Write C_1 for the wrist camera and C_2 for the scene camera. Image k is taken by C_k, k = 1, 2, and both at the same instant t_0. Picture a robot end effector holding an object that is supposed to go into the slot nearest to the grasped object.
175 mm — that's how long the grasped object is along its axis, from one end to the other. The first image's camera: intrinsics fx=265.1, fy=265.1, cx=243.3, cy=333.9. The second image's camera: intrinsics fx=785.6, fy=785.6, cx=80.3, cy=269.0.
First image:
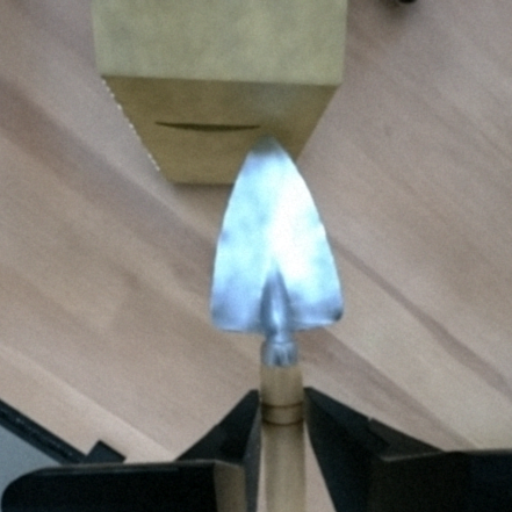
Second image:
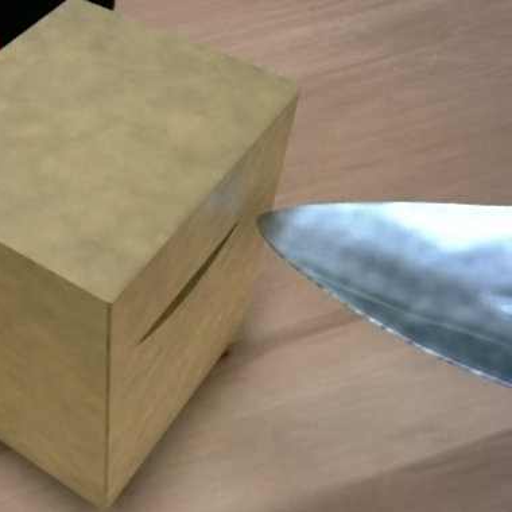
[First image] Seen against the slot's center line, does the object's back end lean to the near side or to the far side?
Near side
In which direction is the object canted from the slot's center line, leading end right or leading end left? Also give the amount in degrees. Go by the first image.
Left, 3 degrees
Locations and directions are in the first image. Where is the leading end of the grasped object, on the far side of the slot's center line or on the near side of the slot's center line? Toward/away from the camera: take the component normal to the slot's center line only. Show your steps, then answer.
The first image: leading end at [266, 134], slot at [208, 128]
The second image: leading end at [256, 218], slot at [189, 286]
Let g be the gap along the axis, d the offset away from the first image's camera, and s the offset to the right in the first image
s ≈ 21.9 mm
In the first image it looks 0.6 mm out along the axis: 0.89 g + 0.44 d - 0.04 s = 0.6
In the second image it looks -19.7 mm across the axis (down is positive): 0.57 d - 0.83 s = -19.7
Solving: g = 3.0 mm, d = -2.7 mm
Final answer: Near side
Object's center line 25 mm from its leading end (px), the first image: [270, 203]
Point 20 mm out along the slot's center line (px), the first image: [209, 185]
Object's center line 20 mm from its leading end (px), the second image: [348, 247]
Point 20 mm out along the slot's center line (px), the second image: [277, 333]
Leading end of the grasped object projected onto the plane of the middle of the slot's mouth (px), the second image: [243, 211]
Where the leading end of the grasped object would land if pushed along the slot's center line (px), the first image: [266, 124]
